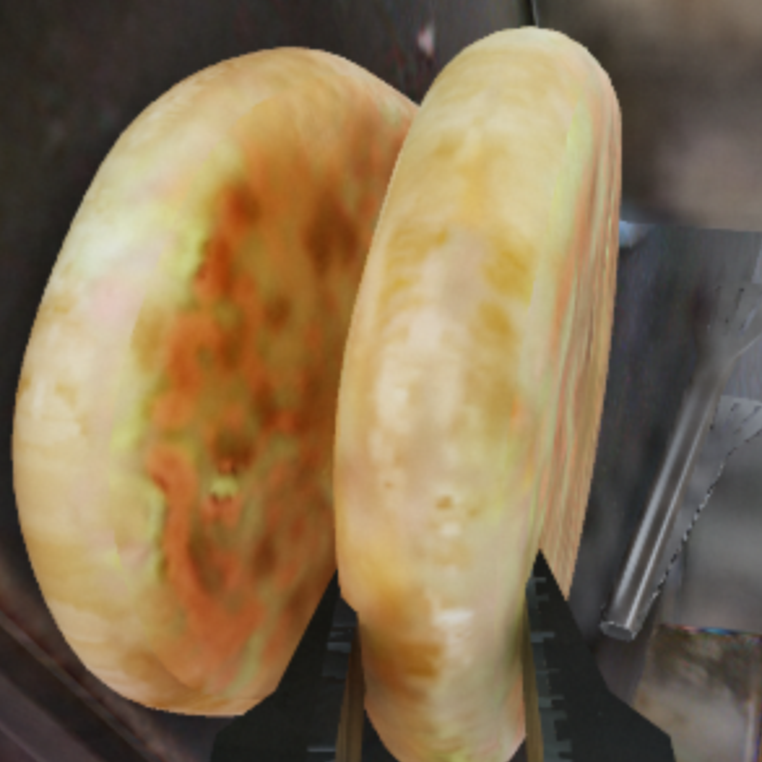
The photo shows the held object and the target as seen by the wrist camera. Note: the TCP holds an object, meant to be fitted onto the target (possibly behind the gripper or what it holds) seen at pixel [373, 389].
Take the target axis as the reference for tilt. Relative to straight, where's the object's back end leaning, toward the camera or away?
It's leaning away from the camera.

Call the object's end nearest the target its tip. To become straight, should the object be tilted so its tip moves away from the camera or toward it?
It should be tilted so its tip moves away from the camera.
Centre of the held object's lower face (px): (443, 388)
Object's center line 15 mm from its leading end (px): (528, 399)
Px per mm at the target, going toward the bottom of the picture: 5.6
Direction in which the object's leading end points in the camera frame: [-0.96, -0.12, 0.27]
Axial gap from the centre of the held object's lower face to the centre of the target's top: 13 mm
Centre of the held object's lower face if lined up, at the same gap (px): (438, 399)
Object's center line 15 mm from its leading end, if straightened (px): (524, 400)
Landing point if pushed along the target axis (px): (378, 379)
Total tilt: 12°
